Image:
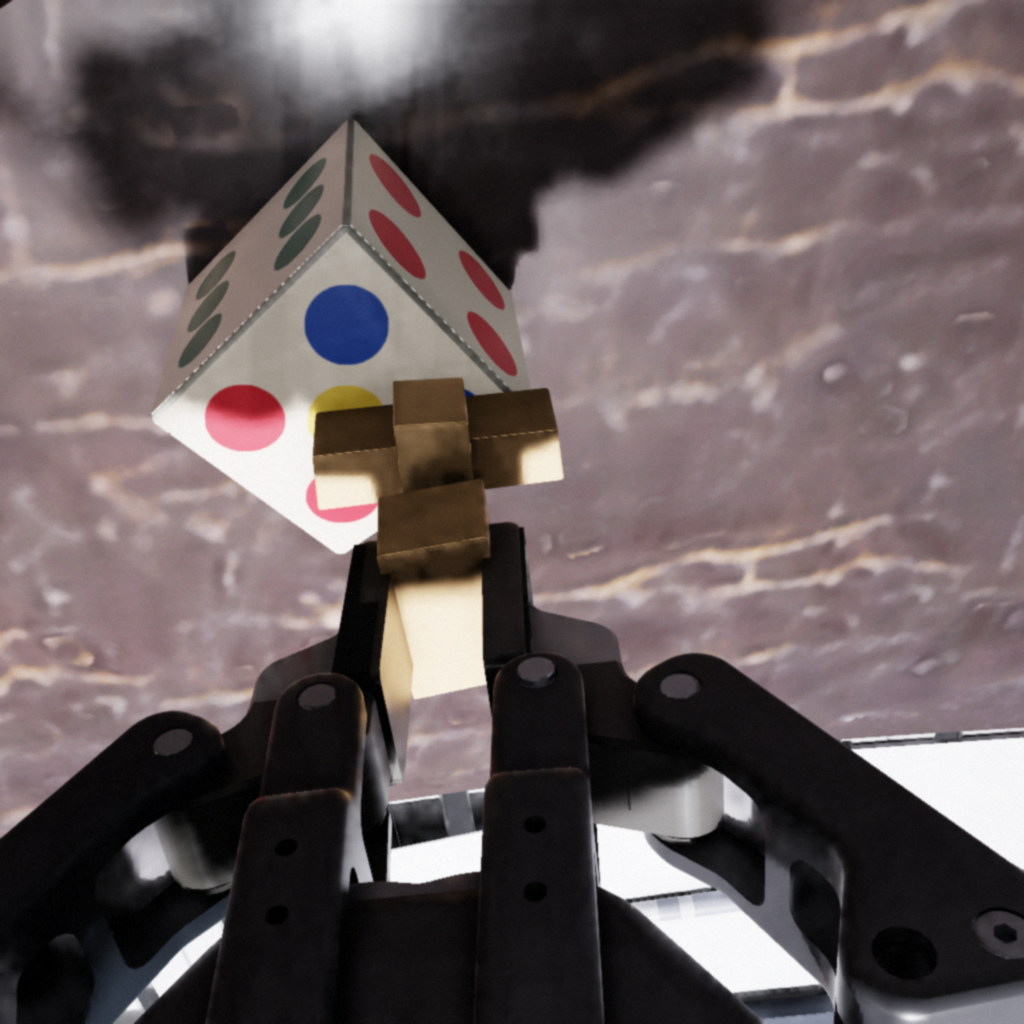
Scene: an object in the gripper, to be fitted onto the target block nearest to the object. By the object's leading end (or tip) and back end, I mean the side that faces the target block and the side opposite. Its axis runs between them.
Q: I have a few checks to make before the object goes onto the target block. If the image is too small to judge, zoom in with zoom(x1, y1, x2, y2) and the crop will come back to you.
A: zoom(220, 330, 660, 770)
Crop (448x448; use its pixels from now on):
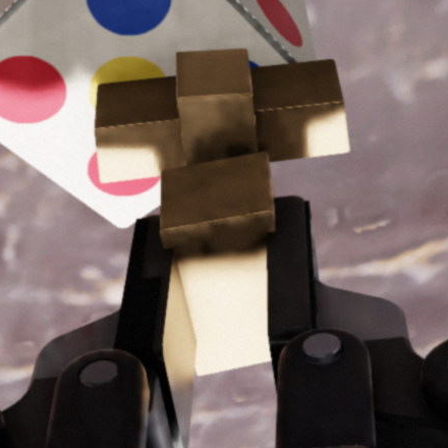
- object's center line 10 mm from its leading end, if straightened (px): (232, 276)
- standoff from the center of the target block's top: 6 mm
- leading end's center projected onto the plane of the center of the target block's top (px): (227, 215)
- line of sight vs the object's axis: 44.2°
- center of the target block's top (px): (226, 194)
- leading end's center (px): (229, 236)
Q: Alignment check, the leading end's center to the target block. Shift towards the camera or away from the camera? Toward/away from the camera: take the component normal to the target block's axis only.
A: towards
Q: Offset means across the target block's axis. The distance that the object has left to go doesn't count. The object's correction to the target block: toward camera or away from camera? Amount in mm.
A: Toward camera, 5 mm.
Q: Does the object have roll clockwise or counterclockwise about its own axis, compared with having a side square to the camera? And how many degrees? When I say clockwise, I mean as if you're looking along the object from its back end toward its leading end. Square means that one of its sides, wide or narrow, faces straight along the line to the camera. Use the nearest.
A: counterclockwise, 7.1°
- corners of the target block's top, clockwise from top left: (173, 99), (254, 91), (271, 278), (201, 285)
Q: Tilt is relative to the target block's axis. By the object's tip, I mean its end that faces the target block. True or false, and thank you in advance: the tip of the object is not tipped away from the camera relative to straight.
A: True
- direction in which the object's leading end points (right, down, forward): [-0.08, -0.66, 0.74]
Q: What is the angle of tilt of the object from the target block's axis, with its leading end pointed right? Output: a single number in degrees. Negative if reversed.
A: 1.2
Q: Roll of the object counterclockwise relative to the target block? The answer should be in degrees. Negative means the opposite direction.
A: 3.8
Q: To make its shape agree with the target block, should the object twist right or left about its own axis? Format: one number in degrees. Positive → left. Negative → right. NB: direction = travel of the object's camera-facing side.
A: -3.8
